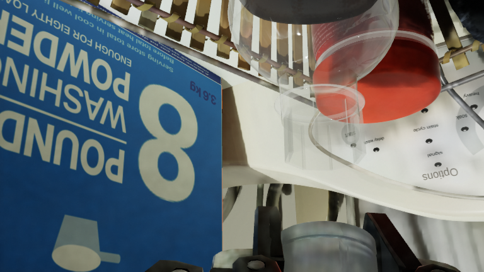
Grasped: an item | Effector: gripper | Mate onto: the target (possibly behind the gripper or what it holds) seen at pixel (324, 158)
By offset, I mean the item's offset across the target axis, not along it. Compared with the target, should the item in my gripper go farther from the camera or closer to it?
It should go closer to the camera.

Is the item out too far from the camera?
Yes

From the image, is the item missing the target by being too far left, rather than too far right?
Yes

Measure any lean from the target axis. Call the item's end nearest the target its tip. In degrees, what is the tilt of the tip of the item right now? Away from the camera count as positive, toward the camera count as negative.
+15°
